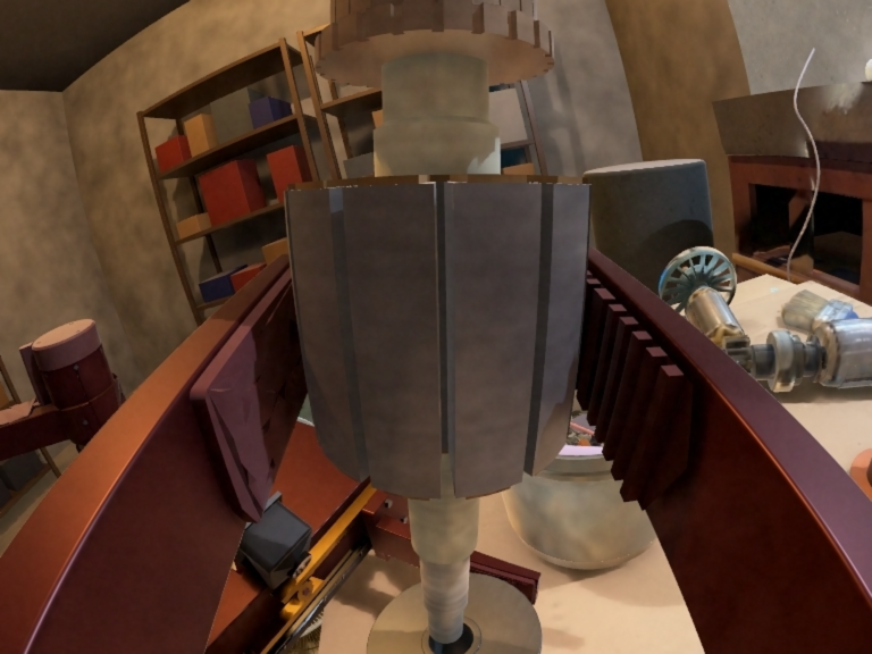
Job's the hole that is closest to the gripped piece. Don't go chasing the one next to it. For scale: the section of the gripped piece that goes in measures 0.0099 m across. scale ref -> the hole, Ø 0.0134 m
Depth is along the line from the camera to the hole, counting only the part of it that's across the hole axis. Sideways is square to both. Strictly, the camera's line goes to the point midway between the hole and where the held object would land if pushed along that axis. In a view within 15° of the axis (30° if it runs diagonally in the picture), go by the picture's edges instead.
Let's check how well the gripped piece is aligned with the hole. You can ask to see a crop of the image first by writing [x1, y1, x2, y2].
[390, 534, 510, 654]
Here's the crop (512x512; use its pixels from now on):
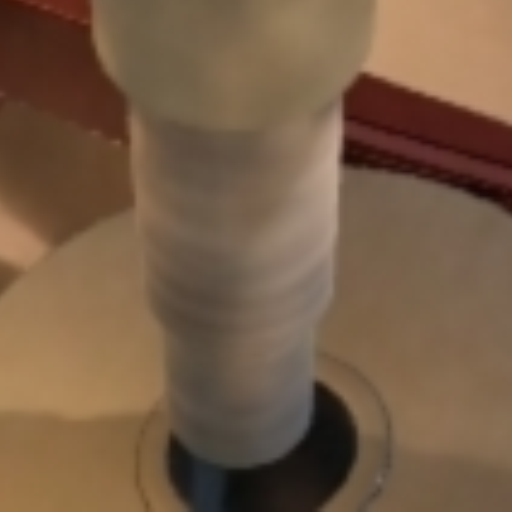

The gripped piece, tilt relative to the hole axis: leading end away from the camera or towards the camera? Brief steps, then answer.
Leading end at [240, 415]
30 mm back along its center line: [236, 183]
If it were straight, that would be at [130, 188]
The difference has a component of 29.4 px towards the camera
At about 12.77 px/mm, that's 29.4 / 12.77 = 2.3 mm
Its back end leans asin(2.3 / 30) = 4° that way, so its leading end points away from the camera
Final answer: Away
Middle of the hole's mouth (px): [261, 448]
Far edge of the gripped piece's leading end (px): [215, 362]
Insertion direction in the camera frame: [0.23, 0.91, 0.34]
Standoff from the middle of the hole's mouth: 5.7 mm
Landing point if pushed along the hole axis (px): [257, 449]
